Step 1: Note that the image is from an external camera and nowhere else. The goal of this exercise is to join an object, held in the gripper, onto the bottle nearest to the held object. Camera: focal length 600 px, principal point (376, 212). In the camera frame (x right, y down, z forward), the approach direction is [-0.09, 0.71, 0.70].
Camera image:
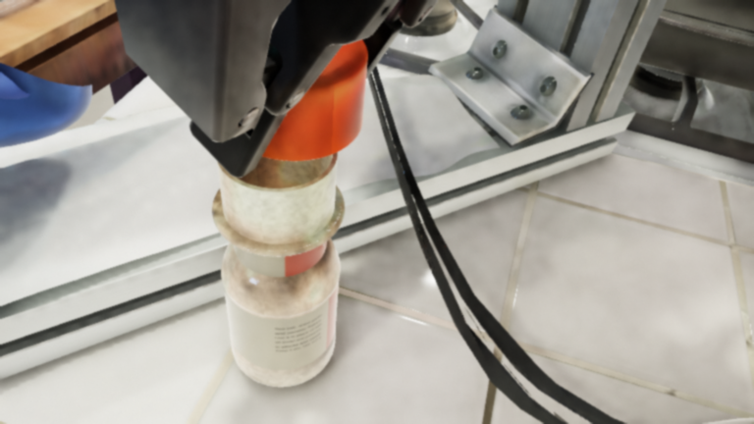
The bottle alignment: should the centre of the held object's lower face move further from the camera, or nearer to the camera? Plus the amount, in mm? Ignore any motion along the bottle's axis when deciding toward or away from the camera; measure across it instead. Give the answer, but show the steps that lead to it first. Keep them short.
Leading end at (294, 117), bottle at (277, 151)
Gap along the axis ≈ 9.1 mm
Pushed straight on, it lands at (294, 140)
Its miss has a component of 10.1 px further from the camera
Scale that way ≈ 1.97 px/mm
Offset = 10.1 / 1.97 = 5.1 mm
Answer: Nearer, 5.1 mm
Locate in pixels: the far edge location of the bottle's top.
(277, 115)
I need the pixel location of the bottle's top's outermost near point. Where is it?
(277, 192)
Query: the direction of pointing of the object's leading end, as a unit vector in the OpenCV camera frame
[-0.08, 0.71, 0.70]
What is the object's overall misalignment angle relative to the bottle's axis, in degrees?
0°
